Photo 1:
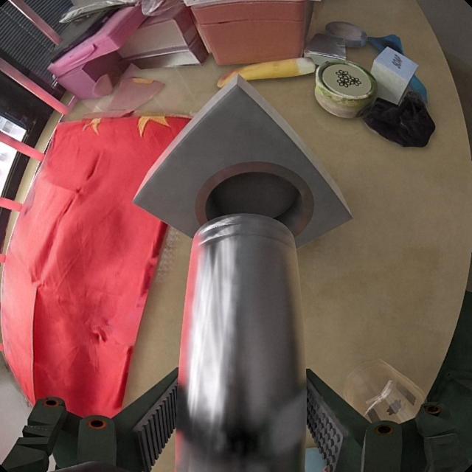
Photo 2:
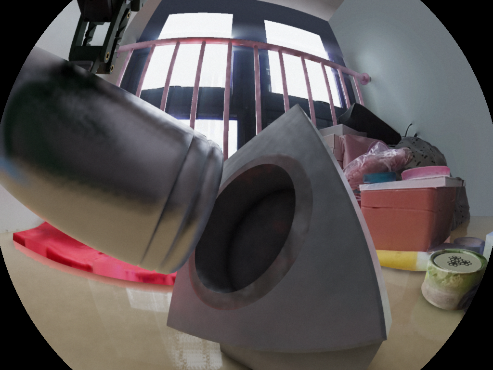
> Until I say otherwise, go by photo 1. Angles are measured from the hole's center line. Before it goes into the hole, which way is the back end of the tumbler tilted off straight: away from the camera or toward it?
The back end is tilted 7° away from the camera.
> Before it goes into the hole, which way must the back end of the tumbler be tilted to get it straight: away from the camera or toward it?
The back end must be tilted 7° toward the camera.
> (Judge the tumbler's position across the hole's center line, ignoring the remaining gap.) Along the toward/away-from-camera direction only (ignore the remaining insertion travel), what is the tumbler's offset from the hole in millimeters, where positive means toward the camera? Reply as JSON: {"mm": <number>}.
{"mm": -5.7}
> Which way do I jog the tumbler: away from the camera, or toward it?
toward
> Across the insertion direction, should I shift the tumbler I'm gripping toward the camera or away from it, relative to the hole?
I should shift it toward the camera.
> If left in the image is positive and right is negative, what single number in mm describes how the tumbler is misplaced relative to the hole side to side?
+7.6 mm
